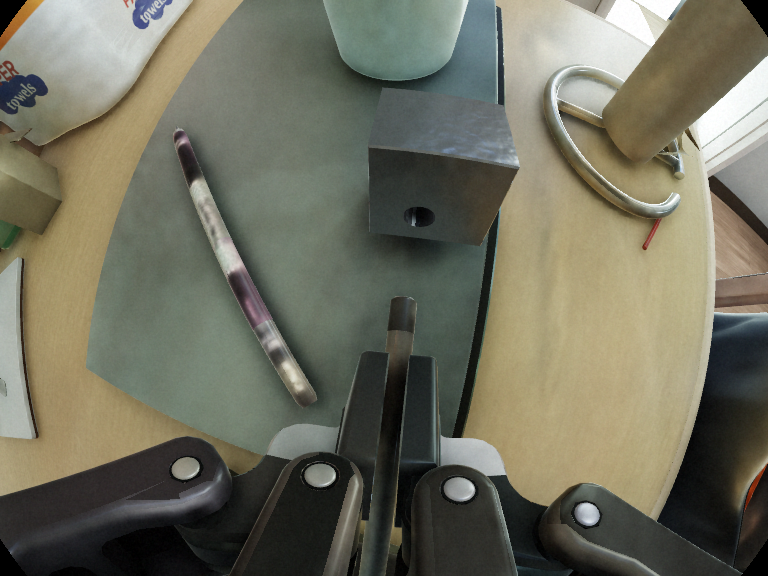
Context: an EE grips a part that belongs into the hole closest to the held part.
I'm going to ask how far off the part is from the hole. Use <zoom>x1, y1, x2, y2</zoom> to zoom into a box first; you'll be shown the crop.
<zoom>260, 160, 580, 480</zoom>
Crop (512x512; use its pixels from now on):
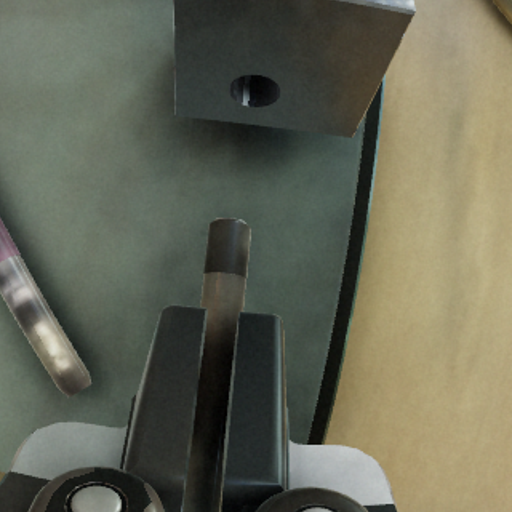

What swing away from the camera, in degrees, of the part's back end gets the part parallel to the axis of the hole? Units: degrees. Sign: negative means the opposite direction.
-7

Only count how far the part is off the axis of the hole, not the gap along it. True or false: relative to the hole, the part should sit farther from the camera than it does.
False

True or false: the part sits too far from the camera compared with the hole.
True

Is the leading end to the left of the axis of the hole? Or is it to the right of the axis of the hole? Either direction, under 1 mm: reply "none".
left

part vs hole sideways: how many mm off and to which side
2.6 mm, left

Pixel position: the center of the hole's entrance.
[254, 91]

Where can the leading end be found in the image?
[230, 222]

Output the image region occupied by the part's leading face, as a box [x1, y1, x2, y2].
[208, 215, 251, 228]

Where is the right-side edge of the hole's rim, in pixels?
[280, 93]

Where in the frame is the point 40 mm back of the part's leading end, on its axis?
[207, 442]

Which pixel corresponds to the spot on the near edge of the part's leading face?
[230, 215]

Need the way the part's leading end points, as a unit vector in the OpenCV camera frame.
[0.11, -0.94, 0.32]

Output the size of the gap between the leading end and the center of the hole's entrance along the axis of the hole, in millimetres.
27.5 mm

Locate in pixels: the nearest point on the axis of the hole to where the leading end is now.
[245, 214]

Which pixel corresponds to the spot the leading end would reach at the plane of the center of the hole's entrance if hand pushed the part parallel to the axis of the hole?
[241, 102]

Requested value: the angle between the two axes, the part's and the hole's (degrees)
7°
